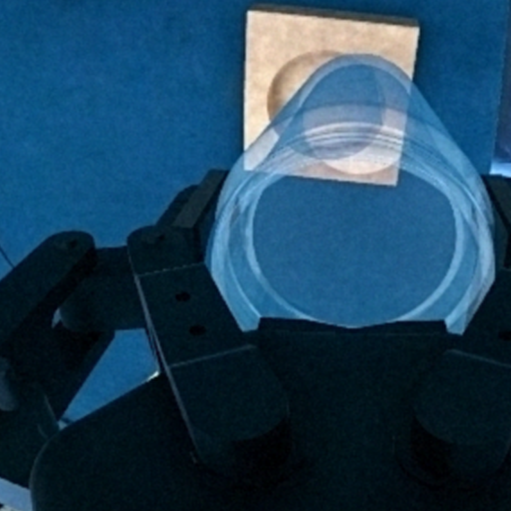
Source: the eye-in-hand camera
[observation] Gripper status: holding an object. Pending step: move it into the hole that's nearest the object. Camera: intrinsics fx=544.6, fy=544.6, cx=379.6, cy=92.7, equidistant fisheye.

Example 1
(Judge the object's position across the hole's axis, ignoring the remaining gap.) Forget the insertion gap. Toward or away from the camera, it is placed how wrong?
Too much toward the camera
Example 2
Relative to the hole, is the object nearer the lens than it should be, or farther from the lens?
Nearer
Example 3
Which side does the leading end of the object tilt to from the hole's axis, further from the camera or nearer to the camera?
Further
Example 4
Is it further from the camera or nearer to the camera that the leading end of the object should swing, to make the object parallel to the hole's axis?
Nearer
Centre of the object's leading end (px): [359, 114]
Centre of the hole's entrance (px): [325, 107]
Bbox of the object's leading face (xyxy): [298, 53, 420, 172]
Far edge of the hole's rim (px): [319, 159]
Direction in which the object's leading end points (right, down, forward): [-0.03, -0.15, 0.99]
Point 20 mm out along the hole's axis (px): [322, 122]
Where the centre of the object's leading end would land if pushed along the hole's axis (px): [360, 100]
